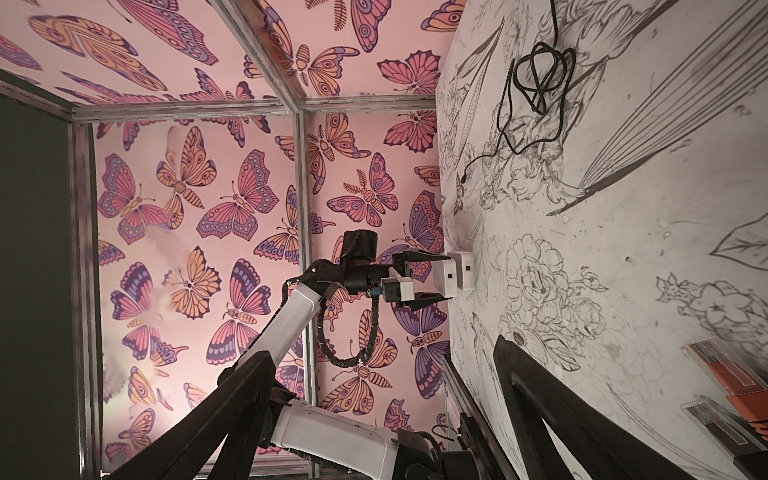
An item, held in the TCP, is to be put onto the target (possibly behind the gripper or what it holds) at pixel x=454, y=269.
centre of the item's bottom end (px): (449, 274)
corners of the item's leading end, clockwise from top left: (441, 256), (456, 259), (458, 297), (443, 286)
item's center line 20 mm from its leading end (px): (439, 275)
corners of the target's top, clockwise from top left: (446, 251), (461, 252), (464, 291), (448, 283)
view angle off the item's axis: 74°
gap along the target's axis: 9.4 mm
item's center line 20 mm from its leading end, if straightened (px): (438, 275)
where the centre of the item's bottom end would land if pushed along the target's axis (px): (453, 274)
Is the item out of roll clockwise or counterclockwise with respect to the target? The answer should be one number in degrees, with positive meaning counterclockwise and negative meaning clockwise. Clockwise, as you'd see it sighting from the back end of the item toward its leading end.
-2
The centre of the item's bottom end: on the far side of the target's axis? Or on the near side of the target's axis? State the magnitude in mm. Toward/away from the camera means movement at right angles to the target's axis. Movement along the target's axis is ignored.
Hard to tell from this view: probably between 2.0 mm to the near side and 25.0 mm to the far side. I'd look again from closer, or from another side.
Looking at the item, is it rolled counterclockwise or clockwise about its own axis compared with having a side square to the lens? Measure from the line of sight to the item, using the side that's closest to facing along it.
clockwise
